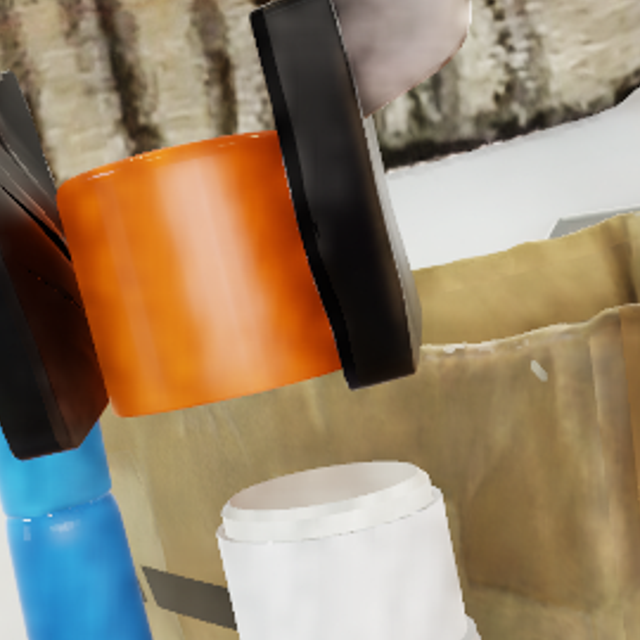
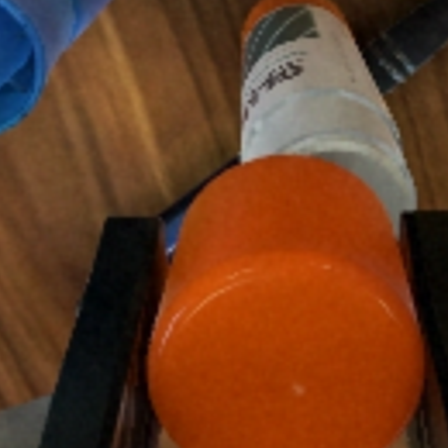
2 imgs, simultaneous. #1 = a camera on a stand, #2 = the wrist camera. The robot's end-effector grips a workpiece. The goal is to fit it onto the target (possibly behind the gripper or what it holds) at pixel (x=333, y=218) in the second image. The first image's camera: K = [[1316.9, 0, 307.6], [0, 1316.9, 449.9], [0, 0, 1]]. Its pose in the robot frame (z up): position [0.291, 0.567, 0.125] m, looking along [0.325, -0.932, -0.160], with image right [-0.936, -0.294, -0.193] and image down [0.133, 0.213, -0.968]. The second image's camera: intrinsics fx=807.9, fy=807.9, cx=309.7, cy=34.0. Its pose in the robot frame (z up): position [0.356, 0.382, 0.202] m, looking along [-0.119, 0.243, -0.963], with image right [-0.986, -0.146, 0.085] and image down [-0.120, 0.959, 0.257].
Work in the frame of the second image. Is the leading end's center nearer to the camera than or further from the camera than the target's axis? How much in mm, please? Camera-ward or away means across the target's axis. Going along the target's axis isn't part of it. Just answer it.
nearer, 2.6 mm
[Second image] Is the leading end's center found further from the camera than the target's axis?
no
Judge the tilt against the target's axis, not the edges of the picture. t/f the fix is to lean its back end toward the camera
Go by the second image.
false
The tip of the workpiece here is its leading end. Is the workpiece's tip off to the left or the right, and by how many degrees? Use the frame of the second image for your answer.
The right, 2°
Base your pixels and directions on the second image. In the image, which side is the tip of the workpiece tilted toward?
Right
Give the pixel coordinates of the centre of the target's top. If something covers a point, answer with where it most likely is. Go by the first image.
[321, 483]
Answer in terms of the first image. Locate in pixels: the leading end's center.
[237, 387]
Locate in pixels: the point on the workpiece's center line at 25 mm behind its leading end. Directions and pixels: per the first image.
[184, 159]
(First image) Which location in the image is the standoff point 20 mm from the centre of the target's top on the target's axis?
[284, 301]
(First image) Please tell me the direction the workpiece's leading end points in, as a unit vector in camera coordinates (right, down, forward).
[0.22, 0.97, 0.13]
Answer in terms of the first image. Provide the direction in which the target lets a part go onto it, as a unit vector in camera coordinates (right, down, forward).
[0.19, 0.97, 0.16]
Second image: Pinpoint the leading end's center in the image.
[287, 253]
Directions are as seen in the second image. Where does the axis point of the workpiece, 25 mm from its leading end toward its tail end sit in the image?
[293, 380]
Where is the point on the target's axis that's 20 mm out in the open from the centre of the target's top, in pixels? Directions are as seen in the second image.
[352, 298]
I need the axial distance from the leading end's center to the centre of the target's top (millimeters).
11.7 mm
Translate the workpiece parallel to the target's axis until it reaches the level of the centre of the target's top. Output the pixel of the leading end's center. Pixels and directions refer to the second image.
[282, 210]
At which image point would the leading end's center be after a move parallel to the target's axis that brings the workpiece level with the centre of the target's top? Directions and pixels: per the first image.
[259, 491]
